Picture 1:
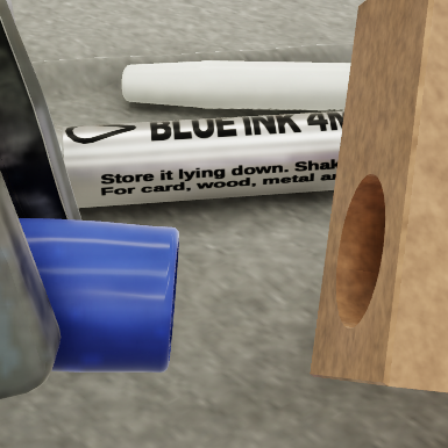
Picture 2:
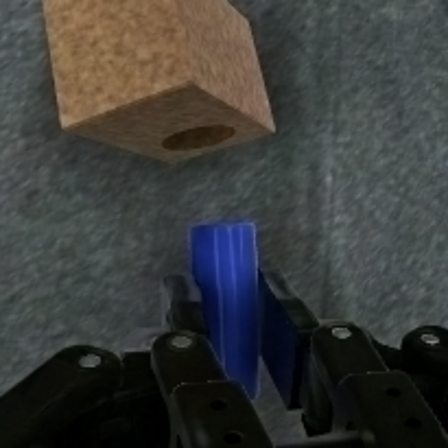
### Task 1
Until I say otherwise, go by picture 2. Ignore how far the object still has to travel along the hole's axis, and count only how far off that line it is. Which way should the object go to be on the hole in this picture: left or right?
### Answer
left

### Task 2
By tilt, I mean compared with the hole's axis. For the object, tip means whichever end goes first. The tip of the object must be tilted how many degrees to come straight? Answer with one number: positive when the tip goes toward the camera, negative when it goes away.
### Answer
-7.8°

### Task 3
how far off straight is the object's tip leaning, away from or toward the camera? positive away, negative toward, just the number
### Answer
-7.8°

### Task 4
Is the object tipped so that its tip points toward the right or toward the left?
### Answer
Its tip points toward the right.

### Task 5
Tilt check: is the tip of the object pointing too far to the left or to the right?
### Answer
right

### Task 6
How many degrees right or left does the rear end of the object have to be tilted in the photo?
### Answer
7.8° right.

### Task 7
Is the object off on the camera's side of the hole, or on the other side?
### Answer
the other side
